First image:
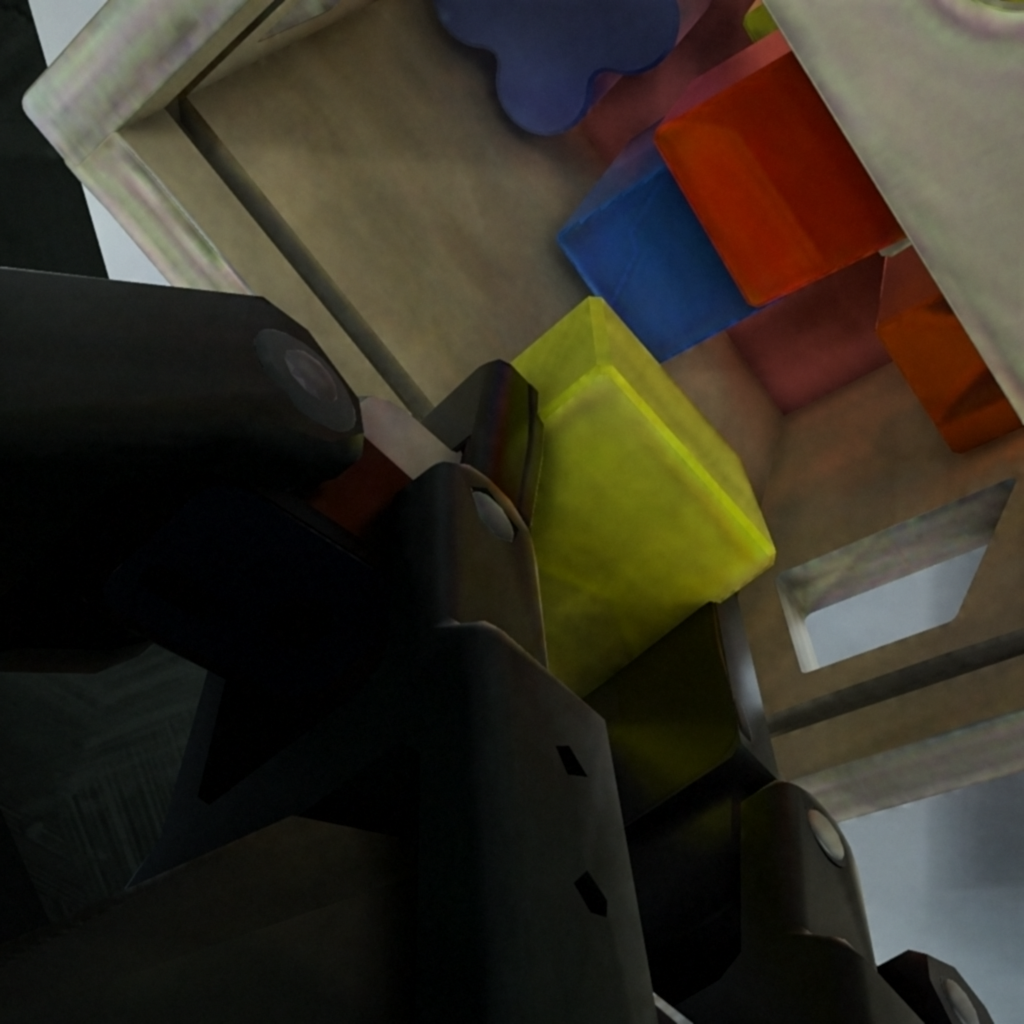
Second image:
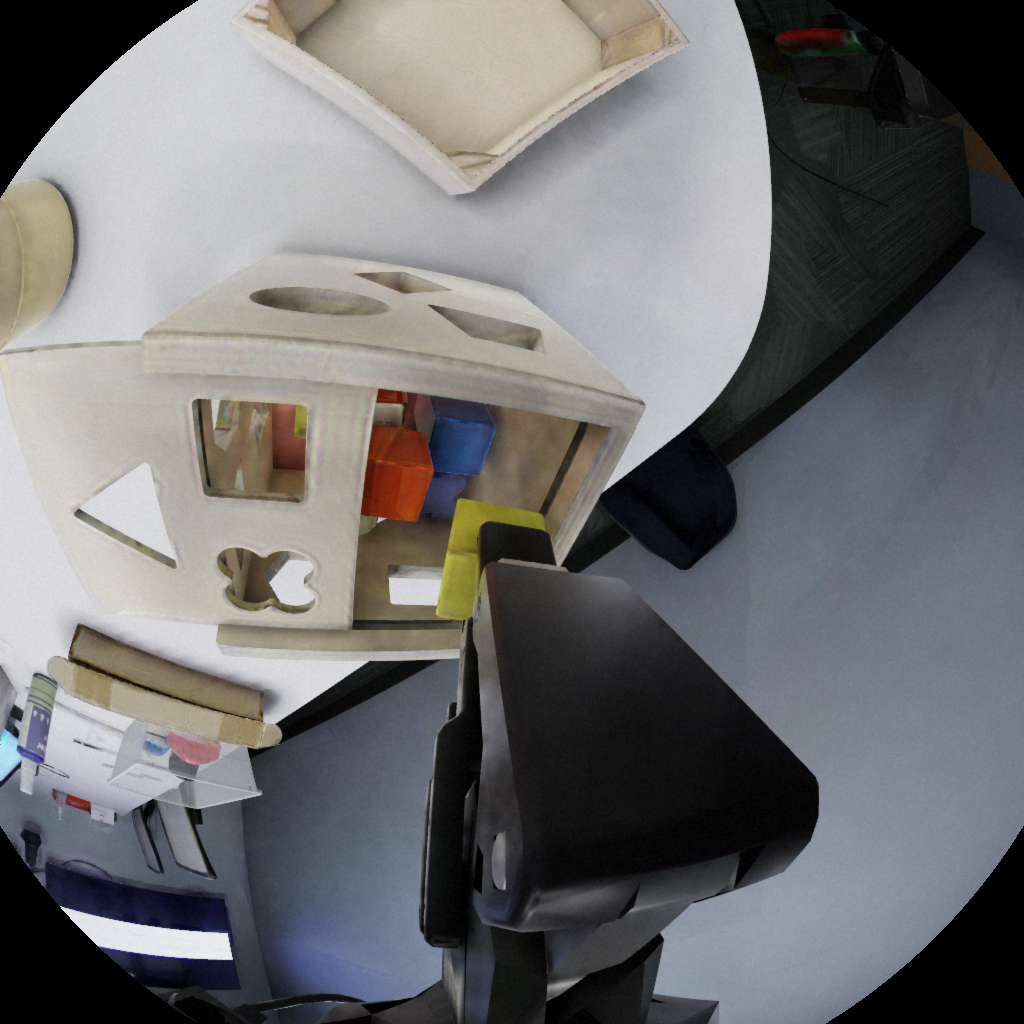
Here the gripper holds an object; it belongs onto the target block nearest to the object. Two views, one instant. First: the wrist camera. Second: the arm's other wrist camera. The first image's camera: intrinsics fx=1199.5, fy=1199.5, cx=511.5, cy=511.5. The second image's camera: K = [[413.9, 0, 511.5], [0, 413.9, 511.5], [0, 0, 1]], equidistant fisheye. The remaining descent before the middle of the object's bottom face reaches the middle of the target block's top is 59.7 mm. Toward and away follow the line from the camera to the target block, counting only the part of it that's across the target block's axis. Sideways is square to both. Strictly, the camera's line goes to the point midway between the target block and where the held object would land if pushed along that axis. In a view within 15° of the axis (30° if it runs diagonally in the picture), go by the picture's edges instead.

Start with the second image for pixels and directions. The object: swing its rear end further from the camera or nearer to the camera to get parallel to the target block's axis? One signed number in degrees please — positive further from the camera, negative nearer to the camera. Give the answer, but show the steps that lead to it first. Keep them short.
Leading end at [492, 538]
10 mm back along its center line: [491, 556]
If it were straight, that would be at [499, 559]
The difference has a component of 3.5 px nearer to the camera
At about 1.83 px/mm, that's 3.5 / 1.83 = 1.9 mm
Its rear end leans asin(1.9 / 10) = 11° that way, so its leading end points further from the camera
Answer: 11
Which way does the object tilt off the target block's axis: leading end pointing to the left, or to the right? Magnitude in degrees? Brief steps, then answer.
Leading end at [492, 538]
10 mm back along its center line: [491, 556]
If it were straight, that would be at [499, 559]
The difference has a component of 6.9 px to the left
At about 2.93 px/mm, that's 6.9 / 2.93 = 2.4 mm
Its rear end leans asin(2.4 / 10) = 14° that way, so its leading end points to the right
Answer: Right, 14°
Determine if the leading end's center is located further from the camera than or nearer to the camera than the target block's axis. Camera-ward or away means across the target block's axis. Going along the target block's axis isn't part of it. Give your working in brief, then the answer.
The second image: leading end at [492, 538], target block at [459, 449]
The first image: leading end at [581, 450], target block at [669, 266]
Let g be the gap along the axis, d the offset away from the second image's camera, and s the offset to the right in the second image
s ≈ 1.8 mm
In the second image it looks 33.8 mm out along the axis: 0.58 g + 0.81 d - 0.01 s = 33.8
In the first image it looks 1.0 mm across the axis (right is positive): -1.0 d - 0.01 s = 1.0
Solving: g = 59.7 mm, d = -1.0 mm
Answer: Nearer
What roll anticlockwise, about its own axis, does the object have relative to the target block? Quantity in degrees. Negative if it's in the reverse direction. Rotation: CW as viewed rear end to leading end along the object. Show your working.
Across its leading end, its midline runs from [451, 530] to [532, 545]
Matched to the target block, that would run from [451, 527] to [531, 548]
So it's rolled about 5° anticlockwise
Answer: 5
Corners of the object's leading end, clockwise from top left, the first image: [417, 438], [595, 288], [745, 462], [569, 594]
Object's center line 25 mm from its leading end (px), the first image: [586, 536]
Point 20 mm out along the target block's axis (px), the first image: [644, 313]
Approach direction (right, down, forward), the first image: [0.30, -0.53, 0.79]
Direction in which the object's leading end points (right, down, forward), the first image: [0.03, -0.43, 0.90]
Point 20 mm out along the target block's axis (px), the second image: [467, 475]
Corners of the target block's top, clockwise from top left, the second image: [436, 417], [498, 427], [479, 477], [421, 471]
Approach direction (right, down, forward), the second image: [-0.27, -0.67, 0.69]
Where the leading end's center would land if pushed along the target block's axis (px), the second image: [462, 446]
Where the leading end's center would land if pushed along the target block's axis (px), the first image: [670, 277]
